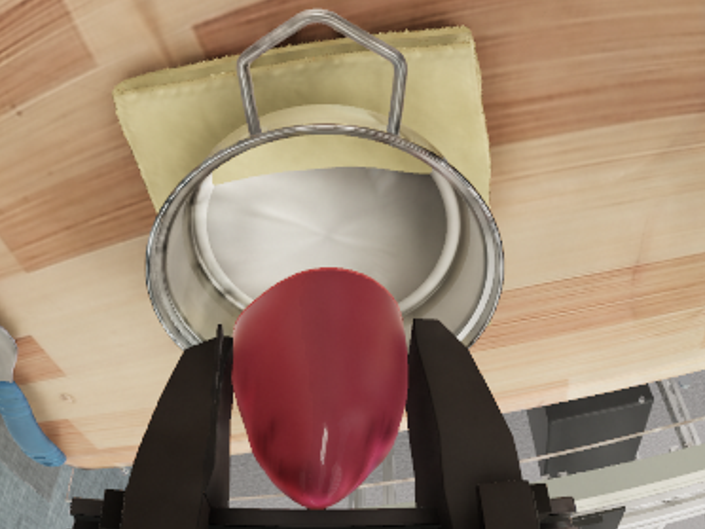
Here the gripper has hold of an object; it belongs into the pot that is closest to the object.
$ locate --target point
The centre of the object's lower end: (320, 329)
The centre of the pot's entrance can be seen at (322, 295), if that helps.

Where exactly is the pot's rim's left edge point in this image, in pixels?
(149, 289)
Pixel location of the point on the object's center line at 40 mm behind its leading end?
(325, 490)
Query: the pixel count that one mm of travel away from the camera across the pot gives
2.7
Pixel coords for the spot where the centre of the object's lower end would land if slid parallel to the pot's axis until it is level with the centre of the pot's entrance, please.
(323, 274)
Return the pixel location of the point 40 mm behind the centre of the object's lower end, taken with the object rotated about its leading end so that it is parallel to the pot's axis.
(314, 479)
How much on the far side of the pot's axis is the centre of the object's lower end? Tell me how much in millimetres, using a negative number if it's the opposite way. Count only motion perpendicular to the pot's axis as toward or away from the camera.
-7.5
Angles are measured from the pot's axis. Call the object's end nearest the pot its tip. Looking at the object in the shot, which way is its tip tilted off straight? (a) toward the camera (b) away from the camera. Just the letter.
a
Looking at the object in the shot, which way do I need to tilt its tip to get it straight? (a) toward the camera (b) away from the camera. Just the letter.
b
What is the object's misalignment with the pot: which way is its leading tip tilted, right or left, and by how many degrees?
Left, 3 degrees
